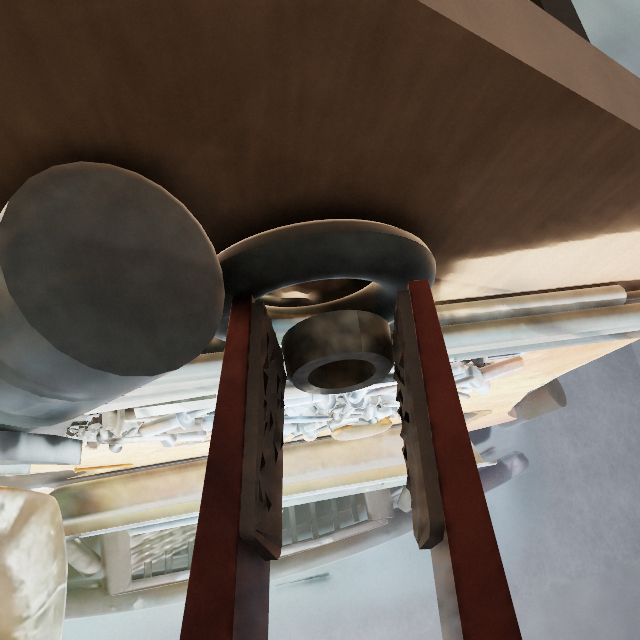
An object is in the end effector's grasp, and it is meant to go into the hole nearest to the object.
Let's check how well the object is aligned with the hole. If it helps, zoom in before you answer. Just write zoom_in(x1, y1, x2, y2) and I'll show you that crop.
zoom_in(160, 100, 520, 460)
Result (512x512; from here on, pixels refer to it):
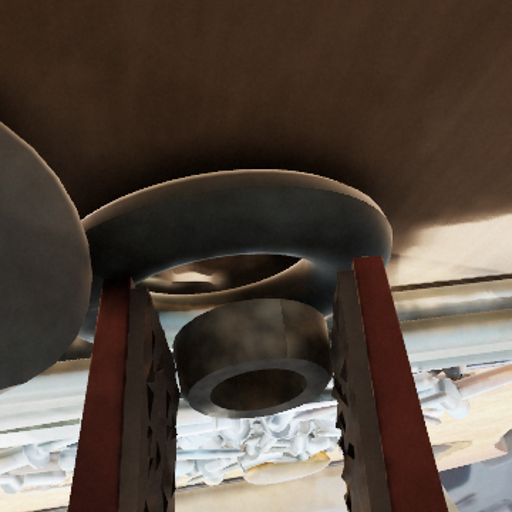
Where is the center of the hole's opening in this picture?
[223, 306]
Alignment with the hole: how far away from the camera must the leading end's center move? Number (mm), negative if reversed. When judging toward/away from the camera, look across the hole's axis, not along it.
-2.2
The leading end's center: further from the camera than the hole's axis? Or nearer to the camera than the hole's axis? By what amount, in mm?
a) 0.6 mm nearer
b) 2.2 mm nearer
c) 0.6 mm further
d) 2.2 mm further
d
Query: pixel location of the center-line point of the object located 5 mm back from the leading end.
[255, 370]
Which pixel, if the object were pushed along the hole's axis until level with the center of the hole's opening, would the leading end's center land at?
[244, 307]
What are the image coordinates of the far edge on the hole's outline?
[230, 338]
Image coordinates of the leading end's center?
[249, 339]
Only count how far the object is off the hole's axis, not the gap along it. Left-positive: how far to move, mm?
3.0 mm
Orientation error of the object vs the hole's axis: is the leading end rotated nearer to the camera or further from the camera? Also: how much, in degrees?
further, 11°
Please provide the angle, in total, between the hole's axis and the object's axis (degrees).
11°
